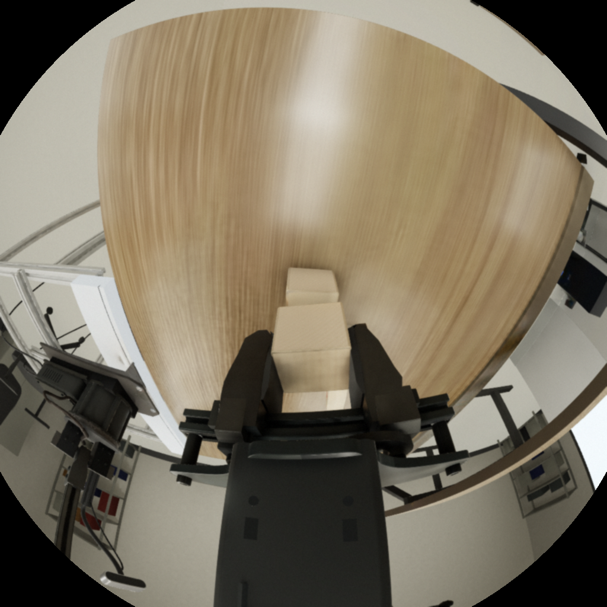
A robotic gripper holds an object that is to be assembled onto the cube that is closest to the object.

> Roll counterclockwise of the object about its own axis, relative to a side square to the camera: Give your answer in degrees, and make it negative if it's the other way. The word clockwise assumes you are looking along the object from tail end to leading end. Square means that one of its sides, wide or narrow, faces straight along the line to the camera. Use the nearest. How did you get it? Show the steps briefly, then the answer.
Across its leading end, its midline runs from (282, 330) to (343, 325)
Square to the camera, that would run from (282, 328) to (342, 326)
So it's rolled about 3° counterclockwise
Answer: 3
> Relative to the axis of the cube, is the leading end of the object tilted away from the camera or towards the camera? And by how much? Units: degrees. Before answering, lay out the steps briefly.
Leading end at (312, 327)
20 mm back along its center line: (313, 357)
If it were straight, that would be at (314, 357)
The difference has a component of 0.0 px away from the camera
At about 1.47 px/mm, that's 0.0 / 1.47 = 0.0 mm
Its tail end leans asin(0.0 / 20) = 0° that way
Answer: 0°
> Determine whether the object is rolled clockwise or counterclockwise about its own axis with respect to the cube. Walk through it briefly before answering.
Across its leading end, its midline runs from (282, 330) to (343, 325)
Matched to the cube, that would run from (282, 326) to (342, 329)
So it's rolled about 10° counterclockwise
Answer: Counterclockwise
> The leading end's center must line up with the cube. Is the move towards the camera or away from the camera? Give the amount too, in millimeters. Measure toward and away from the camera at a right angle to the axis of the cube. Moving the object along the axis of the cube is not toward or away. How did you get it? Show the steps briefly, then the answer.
Leading end at (312, 327), cube at (311, 311)
Gap along the axis ≈ 25.2 mm
Pushed straight on, it lands at (310, 299)
Its miss has a component of 12.3 px towards the camera
Scale that way ≈ 1.34 px/mm
Offset = 12.3 / 1.34 = 9.2 mm
Answer: Away, 9.2 mm
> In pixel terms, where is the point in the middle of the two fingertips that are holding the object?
(313, 346)
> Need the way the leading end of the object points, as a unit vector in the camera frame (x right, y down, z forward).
[0.00, -0.58, 0.81]
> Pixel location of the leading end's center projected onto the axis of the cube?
(312, 340)
